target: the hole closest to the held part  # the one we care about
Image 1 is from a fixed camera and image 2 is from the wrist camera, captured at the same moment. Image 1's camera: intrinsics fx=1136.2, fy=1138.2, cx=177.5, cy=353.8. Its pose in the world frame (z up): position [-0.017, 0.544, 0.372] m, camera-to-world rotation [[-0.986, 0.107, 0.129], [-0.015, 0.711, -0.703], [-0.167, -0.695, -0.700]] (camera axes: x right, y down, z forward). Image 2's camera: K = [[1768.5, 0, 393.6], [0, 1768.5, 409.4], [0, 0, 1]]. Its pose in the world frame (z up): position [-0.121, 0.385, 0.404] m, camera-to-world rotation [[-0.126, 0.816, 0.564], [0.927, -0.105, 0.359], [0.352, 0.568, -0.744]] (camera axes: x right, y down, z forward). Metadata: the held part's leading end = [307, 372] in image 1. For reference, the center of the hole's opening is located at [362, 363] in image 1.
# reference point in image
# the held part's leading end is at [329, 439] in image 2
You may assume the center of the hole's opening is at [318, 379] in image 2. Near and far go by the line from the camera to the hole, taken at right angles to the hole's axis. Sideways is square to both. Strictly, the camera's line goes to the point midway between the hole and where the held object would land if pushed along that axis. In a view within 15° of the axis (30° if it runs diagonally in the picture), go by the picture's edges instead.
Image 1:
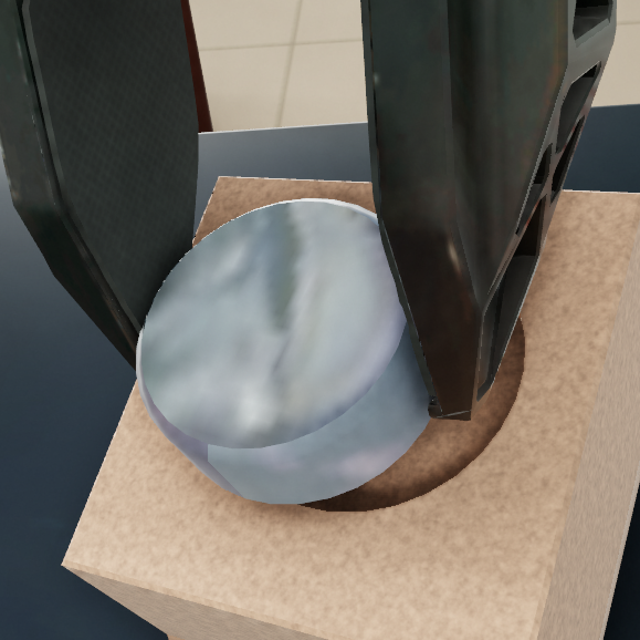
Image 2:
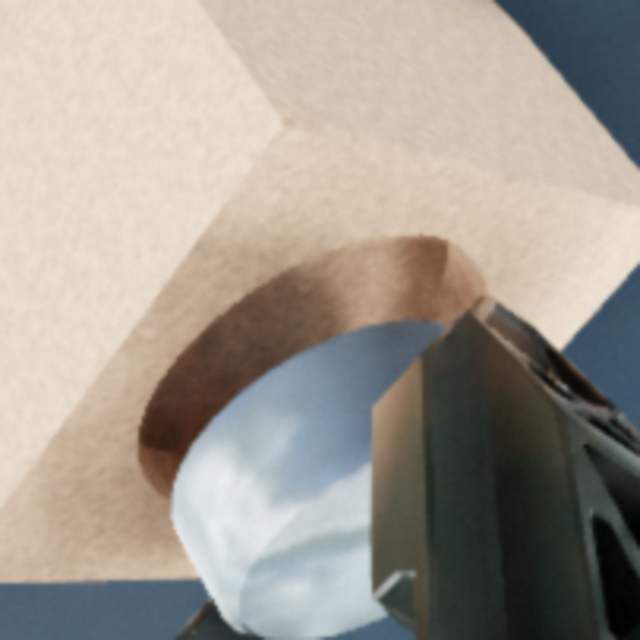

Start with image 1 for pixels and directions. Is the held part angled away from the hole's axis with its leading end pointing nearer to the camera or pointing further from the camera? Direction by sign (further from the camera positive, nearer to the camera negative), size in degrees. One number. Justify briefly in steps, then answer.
Leading end at [307, 372]
10 mm back along its center line: [278, 332]
If it were straight, that would be at [279, 333]
The difference has a component of 1.0 px further from the camera
At about 6.67 px/mm, that's 1.0 / 6.67 = 0.1 mm
Its tail end leans asin(0.1 / 10) = 1° that way, so its leading end points nearer to the camera
Answer: -1
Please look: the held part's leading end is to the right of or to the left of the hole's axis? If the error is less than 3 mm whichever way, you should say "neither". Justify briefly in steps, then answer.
Leading end at [307, 372], hole at [362, 363]
Gap along the axis ≈ 3.3 mm
Pushed straight in, it lands at [316, 384]
Its miss has a component of 50.2 px to the left
Scale that way ≈ 7.86 px/mm
Offset = 50.2 / 7.86 = 6.4 mm
Answer: Left
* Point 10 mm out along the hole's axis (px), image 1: [337, 324]
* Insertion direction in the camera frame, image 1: [0.43, 0.47, 0.77]
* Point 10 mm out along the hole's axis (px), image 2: [365, 452]
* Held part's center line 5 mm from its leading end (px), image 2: [351, 476]
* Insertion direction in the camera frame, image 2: [-0.49, -0.73, 0.47]
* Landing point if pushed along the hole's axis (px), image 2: [314, 416]
